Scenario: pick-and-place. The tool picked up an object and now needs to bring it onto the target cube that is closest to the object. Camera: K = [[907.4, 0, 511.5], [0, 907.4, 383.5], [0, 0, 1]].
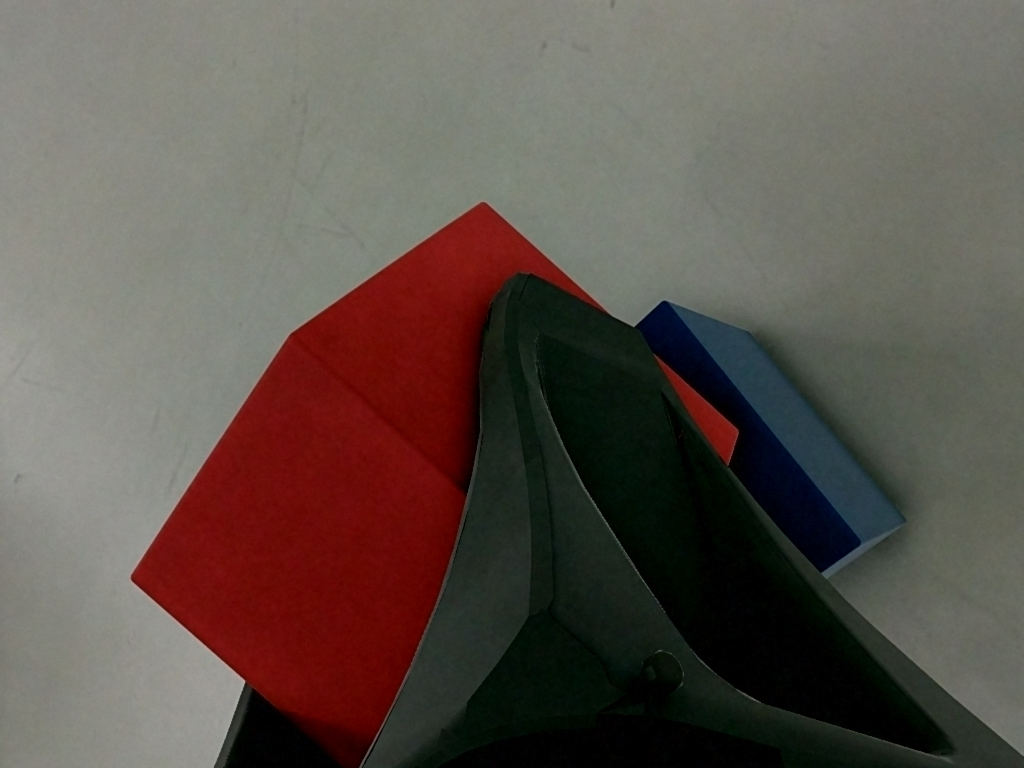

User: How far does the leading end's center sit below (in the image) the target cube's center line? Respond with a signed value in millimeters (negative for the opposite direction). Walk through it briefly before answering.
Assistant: Leading end at (515, 416), target cube at (641, 506)
Gap along the axis ≈ 18.5 mm
Pushed straight on, it lands at (569, 418)
Its miss has a component of 90.5 px up in the image
Scale that way ≈ 5.82 px/mm
Offset = 90.5 / 5.82 = 15.5 mm
=> -15.5
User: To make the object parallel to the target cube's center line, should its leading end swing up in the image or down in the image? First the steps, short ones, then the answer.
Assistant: Leading end at (515, 416)
30 mm back along its center line: (434, 521)
If it were straight, that would be at (398, 410)
The difference has a component of 112.4 px down in the image
At about 7.63 px/mm, that's 112.4 / 7.63 = 14.7 mm
Its back end leans asin(14.7 / 30) = 29° that way, so its leading end points up in the image
=> Down
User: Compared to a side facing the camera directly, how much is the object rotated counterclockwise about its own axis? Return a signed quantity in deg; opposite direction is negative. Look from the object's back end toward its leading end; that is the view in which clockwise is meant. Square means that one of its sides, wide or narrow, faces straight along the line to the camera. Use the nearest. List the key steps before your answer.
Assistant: Across its leading end, its midline runs from (398, 311) to (632, 520)
Square to the camera, that would run from (392, 320) to (640, 512)
So it's rolled about 5° clockwise
=> -5
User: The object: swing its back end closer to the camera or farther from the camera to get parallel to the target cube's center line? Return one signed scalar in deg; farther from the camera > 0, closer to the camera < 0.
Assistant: 5
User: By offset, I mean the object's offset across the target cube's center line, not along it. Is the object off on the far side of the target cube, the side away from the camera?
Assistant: Yes
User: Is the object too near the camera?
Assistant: No
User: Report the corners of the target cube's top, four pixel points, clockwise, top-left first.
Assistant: (466, 477), (663, 295), (864, 544), (620, 718)
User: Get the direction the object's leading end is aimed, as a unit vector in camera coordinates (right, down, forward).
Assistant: [0.36, -0.43, 0.83]
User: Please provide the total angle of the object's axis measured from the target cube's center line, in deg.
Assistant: 30
